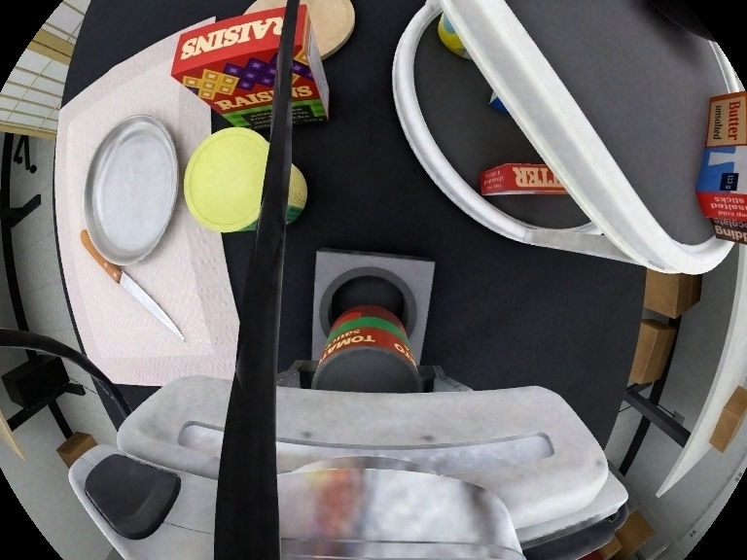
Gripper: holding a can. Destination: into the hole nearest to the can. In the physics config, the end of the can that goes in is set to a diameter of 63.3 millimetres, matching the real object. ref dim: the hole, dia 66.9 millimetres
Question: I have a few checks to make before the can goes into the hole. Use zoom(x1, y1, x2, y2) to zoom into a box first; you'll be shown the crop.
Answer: zoom(280, 210, 480, 410)
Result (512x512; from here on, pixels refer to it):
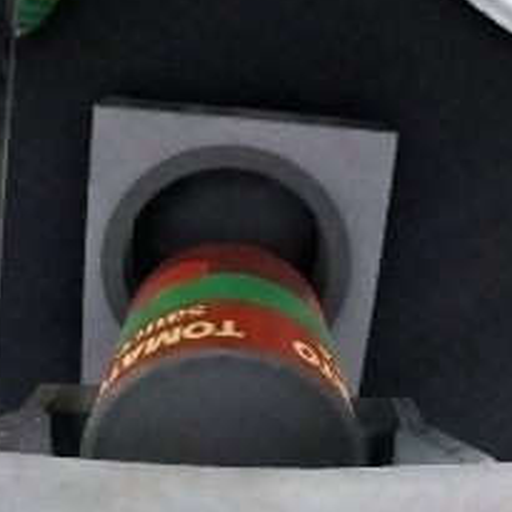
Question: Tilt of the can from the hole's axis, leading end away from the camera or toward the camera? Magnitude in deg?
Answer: 0 deg
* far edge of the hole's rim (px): [230, 362]
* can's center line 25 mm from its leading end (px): [224, 371]
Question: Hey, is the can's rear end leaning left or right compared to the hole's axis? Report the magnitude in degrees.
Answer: left, 1 deg
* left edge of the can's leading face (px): [127, 339]
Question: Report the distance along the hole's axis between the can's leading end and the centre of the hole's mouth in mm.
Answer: Hard to tell at this size: roughly 0 to 15 mm. A closer look would settle it.
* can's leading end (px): [225, 337]
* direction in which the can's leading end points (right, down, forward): [-0.01, -0.19, 0.98]
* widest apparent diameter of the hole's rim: 207 px
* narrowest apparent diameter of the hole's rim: 194 px
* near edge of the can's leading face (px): [221, 242]
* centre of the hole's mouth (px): [226, 269]
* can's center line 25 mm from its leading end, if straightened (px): [226, 372]
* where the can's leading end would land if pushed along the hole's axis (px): [225, 327]
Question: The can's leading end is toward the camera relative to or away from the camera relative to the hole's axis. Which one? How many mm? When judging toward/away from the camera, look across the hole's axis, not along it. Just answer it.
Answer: away, 20.4 mm
